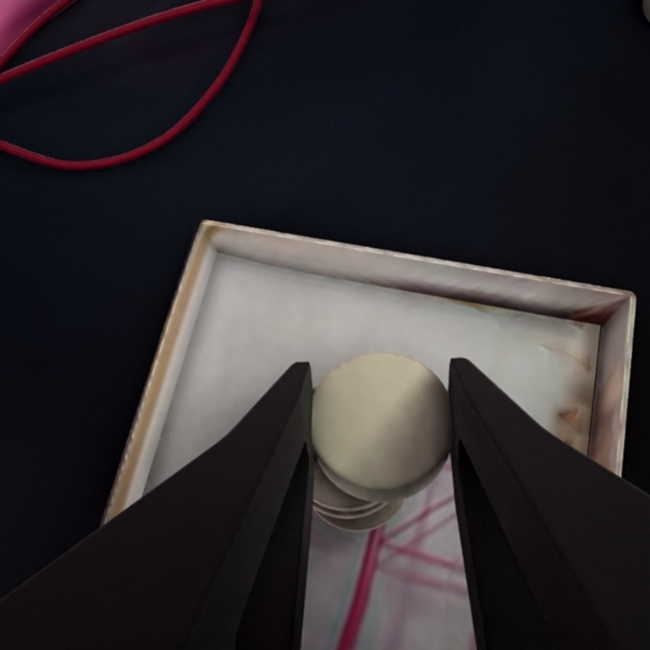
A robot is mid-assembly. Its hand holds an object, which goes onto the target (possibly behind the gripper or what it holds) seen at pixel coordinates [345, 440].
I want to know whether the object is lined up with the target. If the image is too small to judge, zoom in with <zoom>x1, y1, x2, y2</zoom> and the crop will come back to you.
<zoom>170, 260, 560, 650</zoom>
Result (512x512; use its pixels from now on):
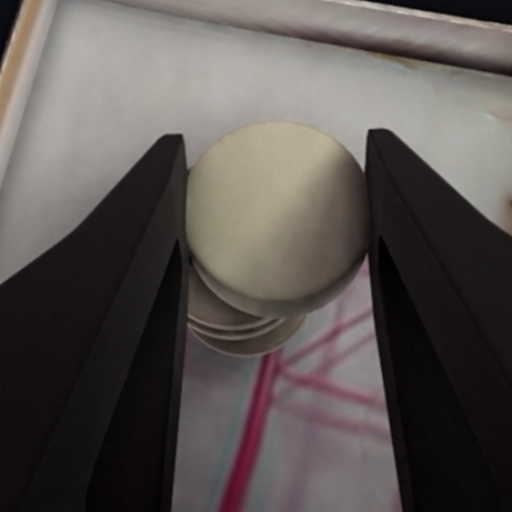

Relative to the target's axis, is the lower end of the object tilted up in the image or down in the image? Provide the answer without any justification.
Down

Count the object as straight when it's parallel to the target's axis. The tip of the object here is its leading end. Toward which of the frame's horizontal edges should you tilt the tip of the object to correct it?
Toward the top edge

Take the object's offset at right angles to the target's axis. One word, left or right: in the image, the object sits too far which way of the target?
right
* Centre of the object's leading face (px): (277, 229)
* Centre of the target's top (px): (230, 237)
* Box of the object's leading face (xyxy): [187, 148, 368, 320]
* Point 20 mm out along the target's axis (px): (221, 212)
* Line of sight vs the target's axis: 9.9°
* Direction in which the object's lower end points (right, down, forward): [0.08, 0.48, 0.87]
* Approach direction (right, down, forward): [0.09, 0.33, 0.94]
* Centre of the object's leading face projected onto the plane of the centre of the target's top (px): (277, 236)
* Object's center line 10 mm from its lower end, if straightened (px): (276, 217)
